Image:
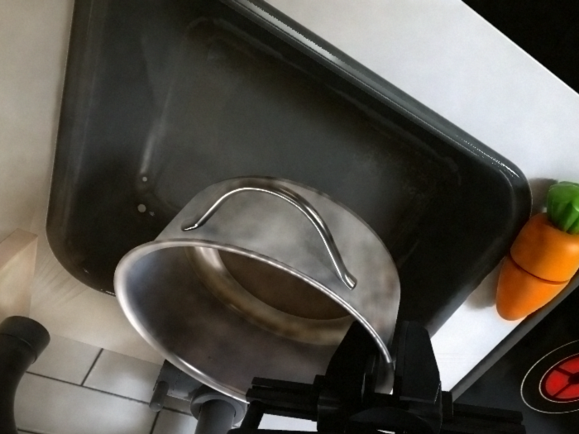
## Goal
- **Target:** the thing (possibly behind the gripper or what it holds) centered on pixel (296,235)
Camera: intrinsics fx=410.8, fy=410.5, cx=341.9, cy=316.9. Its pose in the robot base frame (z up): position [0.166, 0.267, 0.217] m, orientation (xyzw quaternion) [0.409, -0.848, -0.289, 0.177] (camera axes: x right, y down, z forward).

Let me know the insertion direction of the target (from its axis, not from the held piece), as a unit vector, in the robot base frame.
[0.00, 0.00, -1.00]
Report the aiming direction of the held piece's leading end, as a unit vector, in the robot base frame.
[-0.02, -0.39, -0.92]
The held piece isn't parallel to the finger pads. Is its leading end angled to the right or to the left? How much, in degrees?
right, 6°
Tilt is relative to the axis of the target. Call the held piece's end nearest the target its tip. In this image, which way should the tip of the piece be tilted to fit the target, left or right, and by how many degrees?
Left, 18 degrees
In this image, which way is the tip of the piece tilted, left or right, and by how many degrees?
Right, 18 degrees
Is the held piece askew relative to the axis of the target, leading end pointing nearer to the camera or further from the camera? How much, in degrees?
nearer, 16°
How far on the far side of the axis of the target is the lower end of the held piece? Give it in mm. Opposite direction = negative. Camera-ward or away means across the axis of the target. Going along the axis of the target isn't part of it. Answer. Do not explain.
-0.8
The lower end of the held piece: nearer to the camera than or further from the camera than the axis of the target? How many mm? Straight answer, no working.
nearer, 0.8 mm
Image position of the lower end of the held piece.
(294, 266)
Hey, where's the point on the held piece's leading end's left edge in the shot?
(201, 238)
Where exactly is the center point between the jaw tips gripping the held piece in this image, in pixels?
(389, 337)
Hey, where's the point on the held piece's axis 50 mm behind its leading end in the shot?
(254, 346)
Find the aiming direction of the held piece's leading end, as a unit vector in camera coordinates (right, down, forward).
[0.27, -0.77, 0.58]
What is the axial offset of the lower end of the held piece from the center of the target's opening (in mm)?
33.4 mm
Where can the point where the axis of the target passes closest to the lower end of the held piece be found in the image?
(295, 267)
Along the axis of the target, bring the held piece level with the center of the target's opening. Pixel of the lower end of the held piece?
(295, 234)
